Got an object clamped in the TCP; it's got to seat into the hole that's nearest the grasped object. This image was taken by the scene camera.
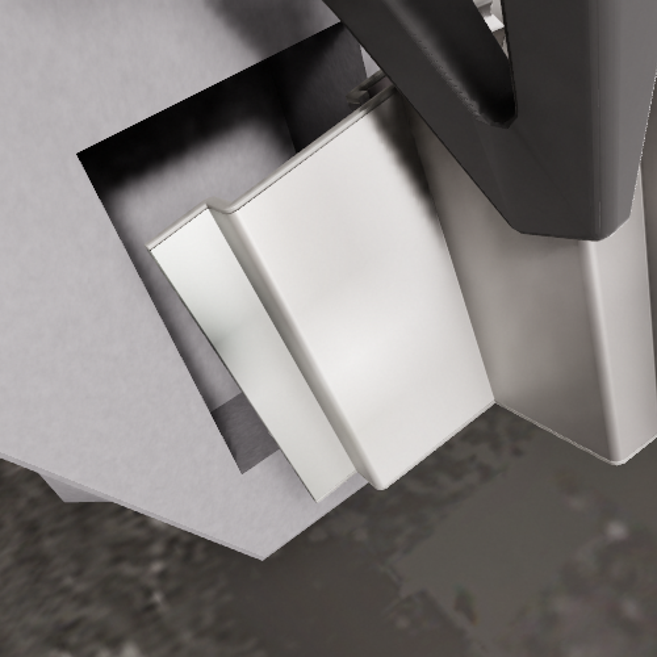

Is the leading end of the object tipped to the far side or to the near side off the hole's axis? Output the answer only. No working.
Far side
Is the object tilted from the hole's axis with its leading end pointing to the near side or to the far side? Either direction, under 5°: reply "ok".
ok
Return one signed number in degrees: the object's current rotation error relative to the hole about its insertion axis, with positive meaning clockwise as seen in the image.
-8
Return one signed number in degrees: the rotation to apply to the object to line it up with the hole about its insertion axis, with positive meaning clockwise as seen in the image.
8
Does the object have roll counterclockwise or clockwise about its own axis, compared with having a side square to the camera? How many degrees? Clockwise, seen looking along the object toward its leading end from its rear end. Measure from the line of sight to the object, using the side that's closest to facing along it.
Clockwise, 33°
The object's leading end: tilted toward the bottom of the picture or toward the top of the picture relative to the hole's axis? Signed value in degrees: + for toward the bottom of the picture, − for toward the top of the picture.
-6
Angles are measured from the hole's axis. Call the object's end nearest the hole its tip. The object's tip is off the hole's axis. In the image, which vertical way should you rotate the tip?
Down
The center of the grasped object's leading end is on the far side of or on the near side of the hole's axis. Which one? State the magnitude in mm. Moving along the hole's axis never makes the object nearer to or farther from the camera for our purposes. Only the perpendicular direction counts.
Far side, 8.6 mm
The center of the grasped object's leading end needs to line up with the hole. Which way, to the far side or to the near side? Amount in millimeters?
Near side, 8.6 mm
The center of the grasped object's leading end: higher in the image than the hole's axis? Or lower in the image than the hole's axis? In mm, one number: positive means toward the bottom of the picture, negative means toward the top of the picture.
3.9
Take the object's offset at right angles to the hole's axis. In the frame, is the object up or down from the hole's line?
It's down from the line in the frame.
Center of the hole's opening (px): [291, 270]
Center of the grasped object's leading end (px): [354, 310]
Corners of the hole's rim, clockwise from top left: [76, 153], [352, 15], [429, 345], [241, 474]
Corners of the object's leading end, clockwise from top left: [143, 244], [412, 45], [499, 354], [313, 500]
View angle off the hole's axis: 32°
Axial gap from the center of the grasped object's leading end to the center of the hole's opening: 9.0 mm
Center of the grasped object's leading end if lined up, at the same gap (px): [319, 276]
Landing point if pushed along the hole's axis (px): [325, 302]
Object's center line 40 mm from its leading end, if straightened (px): [549, 360]
